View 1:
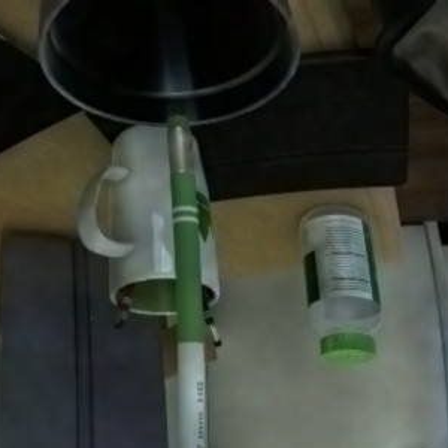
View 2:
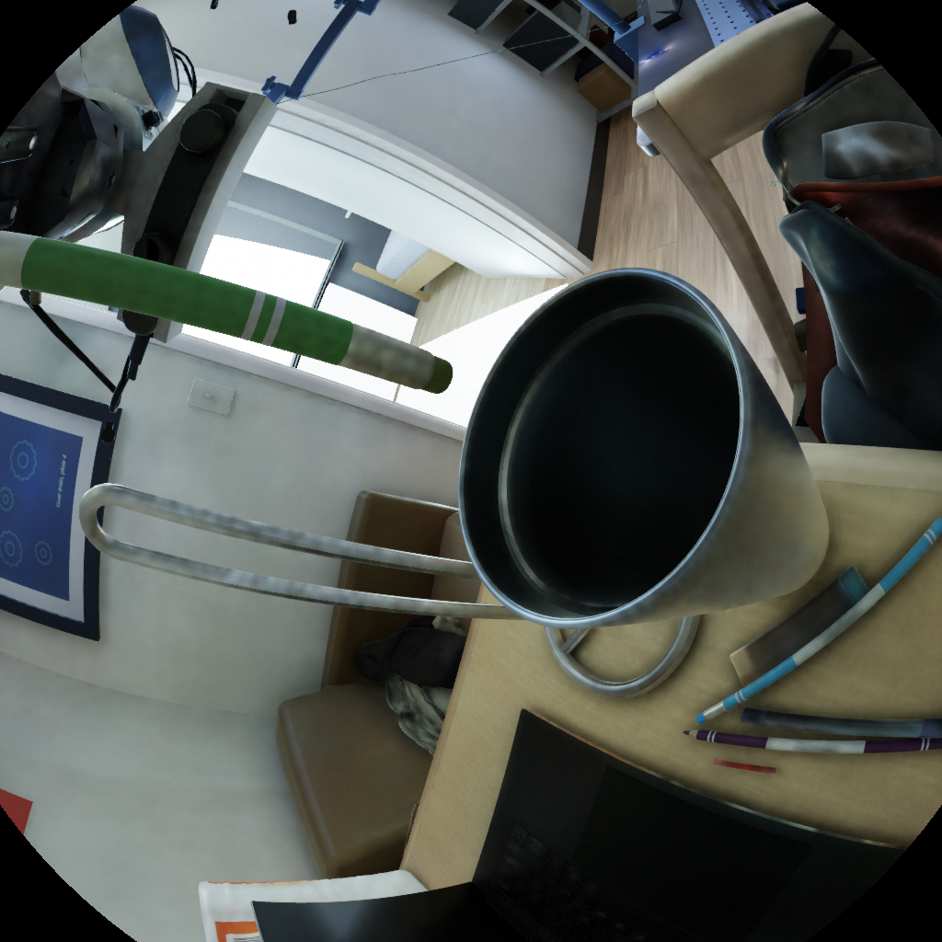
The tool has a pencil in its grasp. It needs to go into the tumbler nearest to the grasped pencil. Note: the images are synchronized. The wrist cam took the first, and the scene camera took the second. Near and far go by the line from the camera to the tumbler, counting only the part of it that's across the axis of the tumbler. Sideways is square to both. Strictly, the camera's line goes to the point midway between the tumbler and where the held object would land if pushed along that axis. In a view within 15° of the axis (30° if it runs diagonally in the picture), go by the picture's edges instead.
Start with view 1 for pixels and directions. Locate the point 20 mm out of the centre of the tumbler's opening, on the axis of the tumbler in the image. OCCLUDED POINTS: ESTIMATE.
(175, 101)

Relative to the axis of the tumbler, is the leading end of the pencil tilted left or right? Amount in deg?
1° right

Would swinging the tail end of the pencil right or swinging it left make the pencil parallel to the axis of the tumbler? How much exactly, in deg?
1° right

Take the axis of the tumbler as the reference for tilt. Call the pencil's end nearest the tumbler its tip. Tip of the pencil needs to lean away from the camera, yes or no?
Yes

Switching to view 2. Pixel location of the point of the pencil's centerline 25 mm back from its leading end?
(308, 332)

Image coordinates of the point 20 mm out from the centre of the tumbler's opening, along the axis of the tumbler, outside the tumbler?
(486, 396)

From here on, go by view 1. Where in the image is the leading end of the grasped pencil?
(177, 118)

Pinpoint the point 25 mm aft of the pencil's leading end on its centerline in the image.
(183, 194)

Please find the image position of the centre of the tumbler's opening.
(170, 56)

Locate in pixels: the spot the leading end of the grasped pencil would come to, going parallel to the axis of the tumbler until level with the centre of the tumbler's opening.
(170, 53)

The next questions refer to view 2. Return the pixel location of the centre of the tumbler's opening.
(562, 430)

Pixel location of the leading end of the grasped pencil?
(445, 378)

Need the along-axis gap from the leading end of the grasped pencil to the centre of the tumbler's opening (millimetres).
28.0

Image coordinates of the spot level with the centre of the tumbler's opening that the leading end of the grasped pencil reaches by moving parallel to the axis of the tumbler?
(558, 427)

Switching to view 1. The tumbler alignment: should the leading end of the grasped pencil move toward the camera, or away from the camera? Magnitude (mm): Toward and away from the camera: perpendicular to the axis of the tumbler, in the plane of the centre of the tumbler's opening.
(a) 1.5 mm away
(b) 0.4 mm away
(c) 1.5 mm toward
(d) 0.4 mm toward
a

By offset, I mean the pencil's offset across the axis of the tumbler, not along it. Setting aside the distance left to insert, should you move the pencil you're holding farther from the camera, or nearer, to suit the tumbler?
Farther

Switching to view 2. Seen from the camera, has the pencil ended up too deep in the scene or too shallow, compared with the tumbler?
Too deep

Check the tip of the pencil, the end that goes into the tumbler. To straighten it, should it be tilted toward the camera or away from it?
Toward the camera
